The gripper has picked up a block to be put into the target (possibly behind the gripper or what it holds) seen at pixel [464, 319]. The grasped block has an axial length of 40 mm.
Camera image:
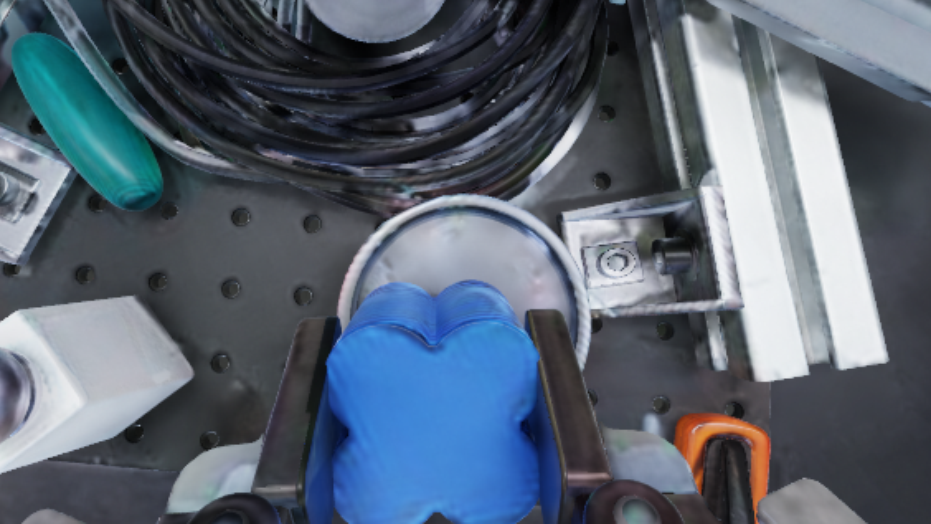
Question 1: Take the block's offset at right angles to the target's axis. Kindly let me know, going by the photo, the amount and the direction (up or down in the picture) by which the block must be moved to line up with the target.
Up, 8 mm
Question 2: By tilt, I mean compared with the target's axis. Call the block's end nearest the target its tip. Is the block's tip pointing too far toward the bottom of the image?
No
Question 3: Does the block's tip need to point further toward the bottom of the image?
Yes
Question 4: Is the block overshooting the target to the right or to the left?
left
